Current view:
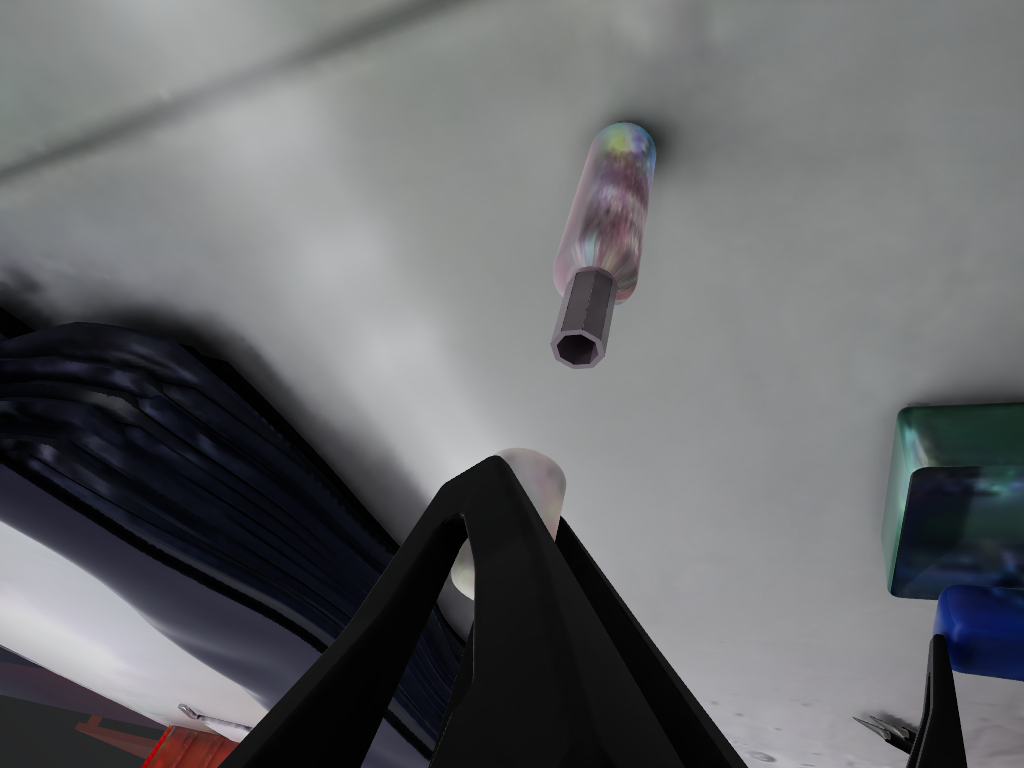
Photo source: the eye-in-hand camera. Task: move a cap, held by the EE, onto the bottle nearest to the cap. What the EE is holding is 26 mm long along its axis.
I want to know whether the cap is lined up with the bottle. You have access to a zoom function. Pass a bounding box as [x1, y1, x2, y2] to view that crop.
[400, 280, 690, 570]
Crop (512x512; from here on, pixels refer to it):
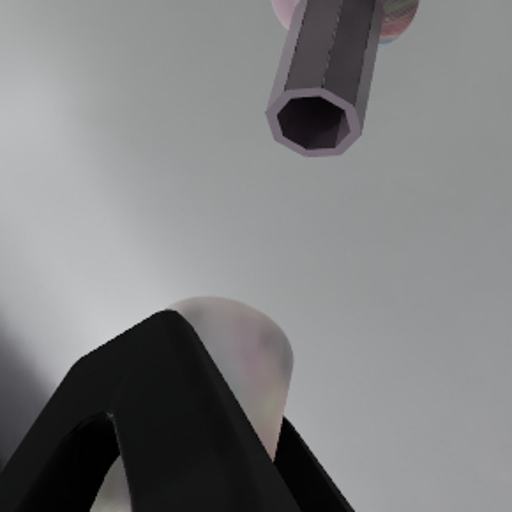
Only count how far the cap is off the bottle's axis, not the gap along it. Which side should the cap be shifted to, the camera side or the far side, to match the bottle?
The camera side, 6.6 mm.
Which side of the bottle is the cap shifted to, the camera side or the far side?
The far side, 6.6 mm.
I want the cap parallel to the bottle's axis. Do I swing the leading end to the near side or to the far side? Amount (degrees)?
near side, 3 degrees
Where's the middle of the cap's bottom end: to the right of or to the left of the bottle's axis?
left
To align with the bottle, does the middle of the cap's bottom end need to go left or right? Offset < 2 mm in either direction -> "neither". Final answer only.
right
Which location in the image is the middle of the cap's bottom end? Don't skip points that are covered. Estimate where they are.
(224, 340)
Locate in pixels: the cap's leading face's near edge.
(234, 294)
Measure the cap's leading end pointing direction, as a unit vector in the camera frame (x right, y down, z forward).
[0.23, -0.67, 0.71]
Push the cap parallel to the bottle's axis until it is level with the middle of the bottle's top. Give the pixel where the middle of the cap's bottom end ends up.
(273, 150)
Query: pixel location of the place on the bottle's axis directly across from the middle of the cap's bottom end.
(268, 316)
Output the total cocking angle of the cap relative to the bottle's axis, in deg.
3 degrees
